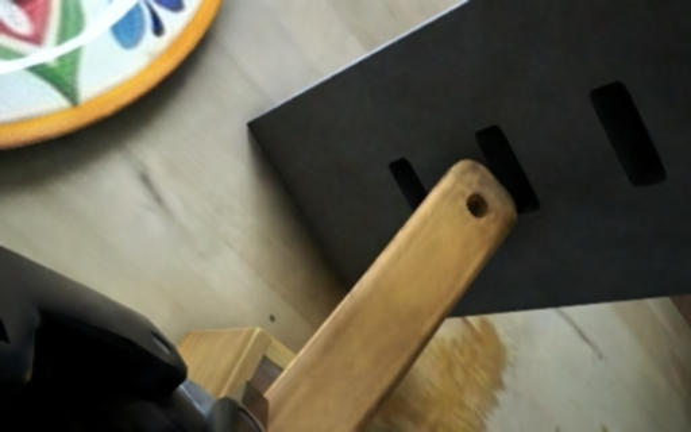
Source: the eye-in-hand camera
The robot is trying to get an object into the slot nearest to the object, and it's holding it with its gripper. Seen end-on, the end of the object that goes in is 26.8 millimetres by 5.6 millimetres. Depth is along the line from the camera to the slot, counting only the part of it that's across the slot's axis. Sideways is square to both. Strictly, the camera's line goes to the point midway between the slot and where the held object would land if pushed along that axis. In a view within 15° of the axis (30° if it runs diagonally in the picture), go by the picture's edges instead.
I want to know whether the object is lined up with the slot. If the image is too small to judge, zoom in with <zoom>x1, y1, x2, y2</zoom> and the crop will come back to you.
<zoom>290, 50, 600, 360</zoom>
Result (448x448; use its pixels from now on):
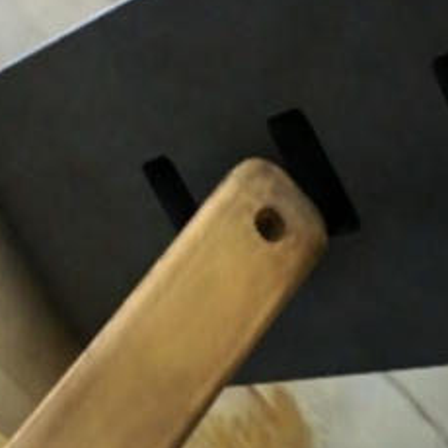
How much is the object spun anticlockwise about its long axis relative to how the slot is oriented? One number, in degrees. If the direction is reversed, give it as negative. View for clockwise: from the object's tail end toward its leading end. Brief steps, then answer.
Across its leading end, its midline runs from (261, 160) to (321, 225)
Matched to the slot, that would run from (269, 156) to (312, 229)
So it's rolled about 15° anticlockwise
Answer: 15
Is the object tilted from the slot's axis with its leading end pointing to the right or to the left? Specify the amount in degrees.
4 degrees left
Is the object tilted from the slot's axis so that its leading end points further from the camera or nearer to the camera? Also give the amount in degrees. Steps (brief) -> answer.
If it were straight, the object would be seen about 41° from end-on
It's seen about 41° from end-on
Its tail end leans 41 - 41 = 0°
Answer: 0 degrees
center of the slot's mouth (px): (313, 174)
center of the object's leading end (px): (291, 193)
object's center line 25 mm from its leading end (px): (241, 256)
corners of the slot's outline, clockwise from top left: (262, 119), (301, 106), (365, 229), (325, 239)
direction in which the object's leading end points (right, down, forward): [0.55, -0.55, 0.63]
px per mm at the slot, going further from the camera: 3.4
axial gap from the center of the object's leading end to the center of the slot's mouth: 9.3 mm
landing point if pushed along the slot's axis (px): (310, 173)
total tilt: 4 degrees
